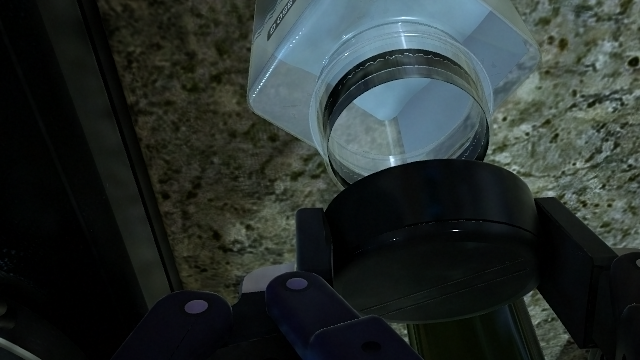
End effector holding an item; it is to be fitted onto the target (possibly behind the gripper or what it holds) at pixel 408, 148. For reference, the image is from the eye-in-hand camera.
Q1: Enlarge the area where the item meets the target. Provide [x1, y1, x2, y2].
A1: [260, 20, 600, 360]
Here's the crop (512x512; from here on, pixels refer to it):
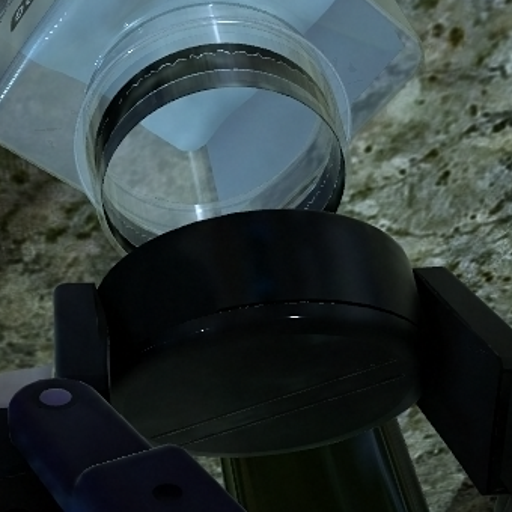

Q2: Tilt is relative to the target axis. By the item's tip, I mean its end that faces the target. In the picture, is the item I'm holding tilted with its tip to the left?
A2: No

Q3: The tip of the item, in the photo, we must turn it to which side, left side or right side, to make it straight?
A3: left

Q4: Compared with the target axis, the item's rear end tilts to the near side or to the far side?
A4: far side

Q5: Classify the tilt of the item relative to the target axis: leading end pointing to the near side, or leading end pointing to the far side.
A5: near side

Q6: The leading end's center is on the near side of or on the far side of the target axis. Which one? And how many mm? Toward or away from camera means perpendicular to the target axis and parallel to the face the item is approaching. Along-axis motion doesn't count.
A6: 6 mm to the far side

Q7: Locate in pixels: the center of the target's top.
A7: (223, 192)

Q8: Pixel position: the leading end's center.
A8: (249, 297)

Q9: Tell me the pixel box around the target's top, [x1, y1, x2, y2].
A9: [93, 78, 352, 289]

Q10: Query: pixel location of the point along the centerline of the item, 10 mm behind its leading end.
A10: (257, 348)

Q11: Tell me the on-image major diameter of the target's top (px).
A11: 262

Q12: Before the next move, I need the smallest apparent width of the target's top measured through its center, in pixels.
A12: 204

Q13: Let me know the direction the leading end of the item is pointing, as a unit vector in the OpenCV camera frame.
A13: [-0.05, -0.84, 0.54]

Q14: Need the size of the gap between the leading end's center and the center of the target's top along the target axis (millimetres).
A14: 23

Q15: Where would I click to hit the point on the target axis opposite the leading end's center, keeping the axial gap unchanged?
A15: (242, 272)

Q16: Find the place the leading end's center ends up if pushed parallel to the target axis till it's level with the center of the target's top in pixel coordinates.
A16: (229, 216)

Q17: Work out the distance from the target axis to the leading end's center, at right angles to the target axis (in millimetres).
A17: 6
